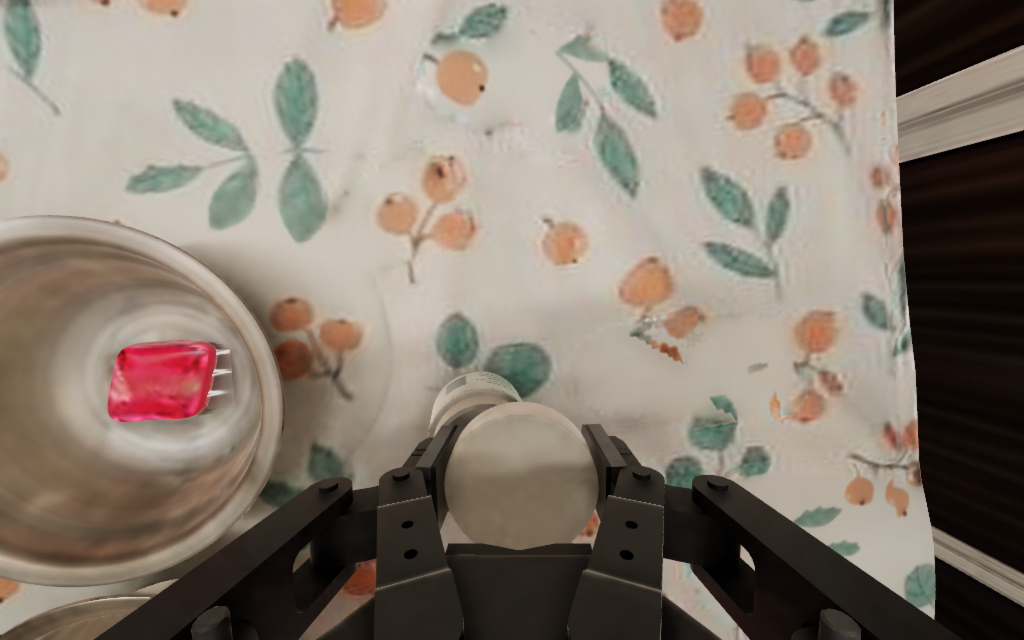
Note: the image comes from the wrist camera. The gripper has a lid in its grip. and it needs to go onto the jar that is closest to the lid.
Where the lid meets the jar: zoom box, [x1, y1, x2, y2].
[400, 330, 690, 620]
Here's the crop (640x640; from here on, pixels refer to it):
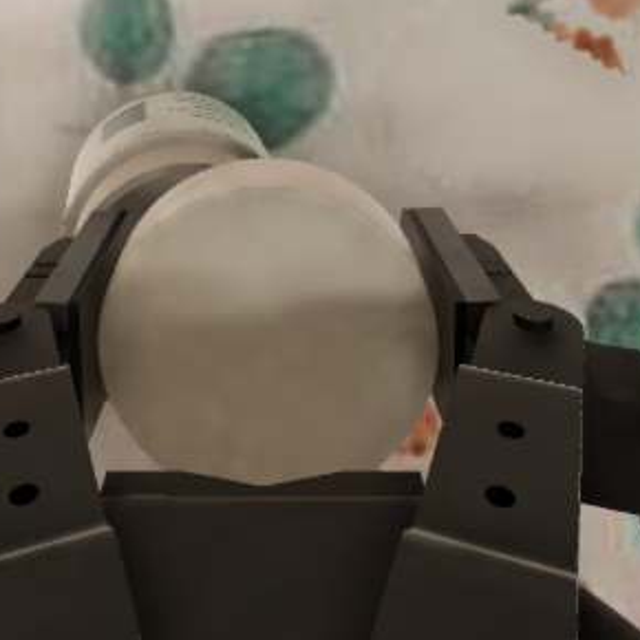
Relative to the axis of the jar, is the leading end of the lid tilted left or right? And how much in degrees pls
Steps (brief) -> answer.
Leading end at [267, 308]
10 mm back along its center line: [266, 342]
If it were straight, that would be at [278, 340]
The difference has a component of 11.8 px left
At about 6.62 px/mm, that's 11.8 / 6.62 = 1.8 mm
Its rear end leans asin(1.8 / 10) = 10° that way, so its leading end points right
Final answer: Right, 10 deg
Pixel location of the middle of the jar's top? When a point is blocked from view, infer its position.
[186, 275]
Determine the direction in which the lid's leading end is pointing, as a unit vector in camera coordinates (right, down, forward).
[0.03, -0.12, 0.99]
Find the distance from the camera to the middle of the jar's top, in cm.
16.1 cm
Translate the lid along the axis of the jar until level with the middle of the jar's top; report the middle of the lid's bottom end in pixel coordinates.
[250, 256]
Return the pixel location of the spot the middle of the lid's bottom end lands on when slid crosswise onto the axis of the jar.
[194, 330]
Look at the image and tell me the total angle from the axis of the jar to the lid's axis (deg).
10 deg
